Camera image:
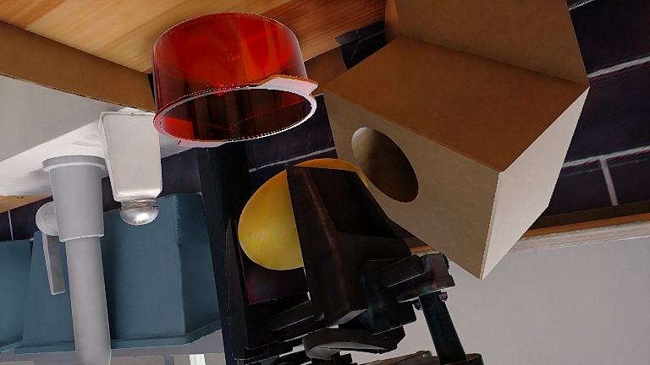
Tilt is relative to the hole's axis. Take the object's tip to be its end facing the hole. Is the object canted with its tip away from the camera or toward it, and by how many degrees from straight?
Tip toward the camera, 3°
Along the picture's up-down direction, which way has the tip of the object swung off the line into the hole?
Downward
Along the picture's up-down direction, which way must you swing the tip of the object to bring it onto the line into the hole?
Upward
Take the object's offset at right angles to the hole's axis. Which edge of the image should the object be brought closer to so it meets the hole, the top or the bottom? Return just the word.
bottom
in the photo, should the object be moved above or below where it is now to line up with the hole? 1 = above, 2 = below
2
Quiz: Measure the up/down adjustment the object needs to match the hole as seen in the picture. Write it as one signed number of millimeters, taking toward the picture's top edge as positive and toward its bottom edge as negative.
-2.7 mm
